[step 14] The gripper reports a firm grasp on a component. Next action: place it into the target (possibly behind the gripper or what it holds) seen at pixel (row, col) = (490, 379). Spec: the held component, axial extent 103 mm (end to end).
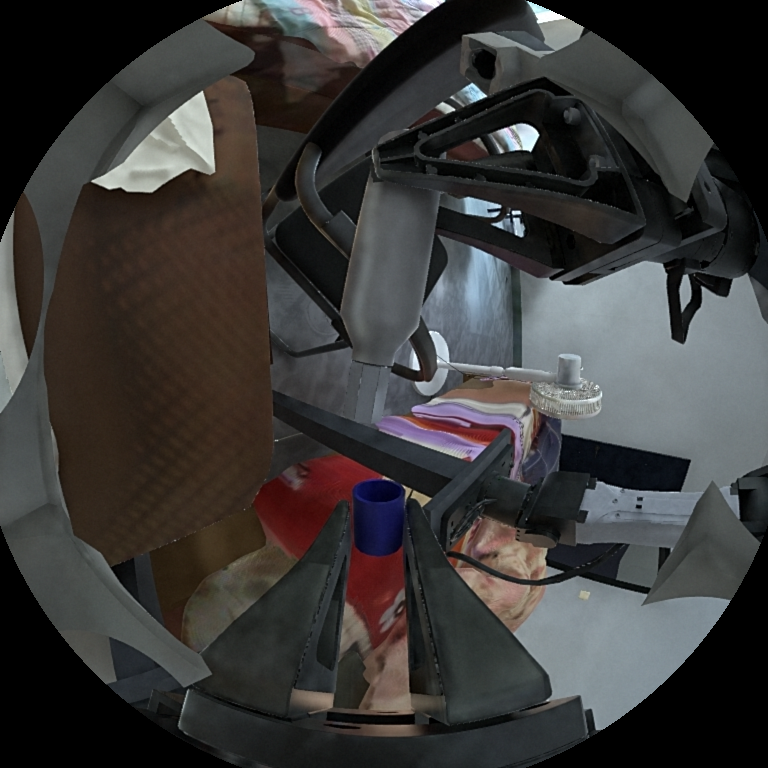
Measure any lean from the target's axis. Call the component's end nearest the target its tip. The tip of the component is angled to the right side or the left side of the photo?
It is angled to the left side.
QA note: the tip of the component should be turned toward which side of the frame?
Right
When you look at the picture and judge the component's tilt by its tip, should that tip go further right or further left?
The tip should go further right.
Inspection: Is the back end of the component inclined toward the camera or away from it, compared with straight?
The back end is inclined 3° toward the camera.
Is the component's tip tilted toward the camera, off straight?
No.
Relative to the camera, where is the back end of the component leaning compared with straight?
Toward the camera
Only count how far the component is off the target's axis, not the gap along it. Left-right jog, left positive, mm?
-5.8 mm
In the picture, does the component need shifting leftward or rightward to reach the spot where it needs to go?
It needs shifting rightward.
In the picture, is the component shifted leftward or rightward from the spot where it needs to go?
It's shifted leftward.
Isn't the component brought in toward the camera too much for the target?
No
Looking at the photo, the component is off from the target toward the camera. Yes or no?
No
